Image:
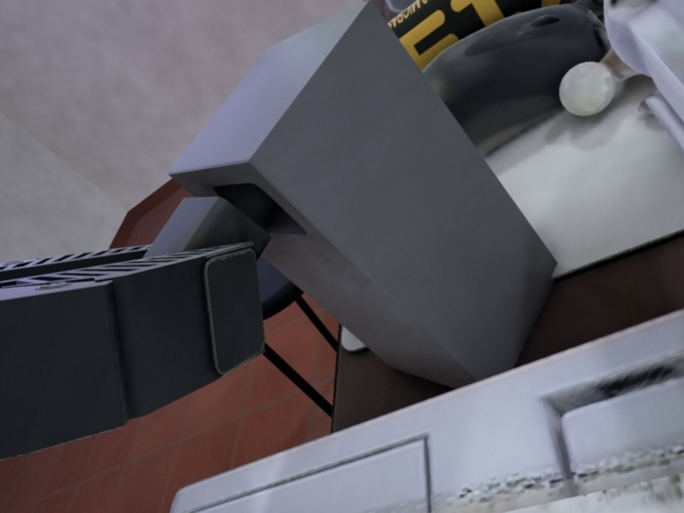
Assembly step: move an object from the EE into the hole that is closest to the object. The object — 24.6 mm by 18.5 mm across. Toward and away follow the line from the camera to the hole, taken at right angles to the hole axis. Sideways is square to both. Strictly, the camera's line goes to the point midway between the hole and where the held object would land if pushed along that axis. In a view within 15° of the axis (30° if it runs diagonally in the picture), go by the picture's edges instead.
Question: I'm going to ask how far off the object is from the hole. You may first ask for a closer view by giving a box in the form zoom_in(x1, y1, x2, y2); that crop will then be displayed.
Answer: zoom_in(140, 60, 370, 290)
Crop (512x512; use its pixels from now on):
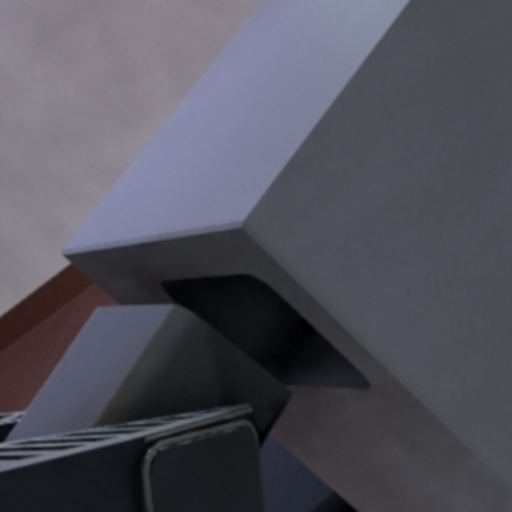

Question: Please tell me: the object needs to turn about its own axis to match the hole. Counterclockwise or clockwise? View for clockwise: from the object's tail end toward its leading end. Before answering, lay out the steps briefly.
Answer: Across its leading end, its midline runs from (133, 305) to (247, 394)
Matched to the hole, that would run from (132, 305) to (249, 394)
So it's rolled about 2° clockwise
=> Counterclockwise

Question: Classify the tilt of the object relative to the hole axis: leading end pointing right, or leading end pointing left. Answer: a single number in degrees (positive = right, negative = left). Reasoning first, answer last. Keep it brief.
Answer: Leading end at (192, 351)
10 mm back along its center line: (148, 421)
If it were straight, that would be at (143, 418)
The difference has a component of 6.0 px right
At about 8.77 px/mm, that's 6.0 / 8.77 = 0.7 mm
Its tail end leans asin(0.7 / 10) = 4° that way, so its leading end points left
=> -4

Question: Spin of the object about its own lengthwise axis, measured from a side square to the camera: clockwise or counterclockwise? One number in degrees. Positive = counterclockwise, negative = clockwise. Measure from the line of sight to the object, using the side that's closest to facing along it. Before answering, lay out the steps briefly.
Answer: Across its leading end, its midline runs from (133, 305) to (247, 394)
Square to the camera, that would run from (124, 309) to (258, 391)
So it's rolled about 23° clockwise
=> -23

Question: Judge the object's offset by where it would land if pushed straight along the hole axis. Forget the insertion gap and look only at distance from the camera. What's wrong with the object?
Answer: Too far from the camera.

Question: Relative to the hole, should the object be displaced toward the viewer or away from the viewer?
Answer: Toward the viewer

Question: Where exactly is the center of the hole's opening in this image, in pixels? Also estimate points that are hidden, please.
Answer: (262, 334)

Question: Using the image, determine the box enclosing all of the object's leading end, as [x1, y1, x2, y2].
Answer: [90, 303, 301, 398]

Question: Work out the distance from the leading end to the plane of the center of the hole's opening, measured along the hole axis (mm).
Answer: 5.3 mm

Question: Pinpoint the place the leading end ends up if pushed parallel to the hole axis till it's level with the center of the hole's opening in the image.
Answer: (218, 316)
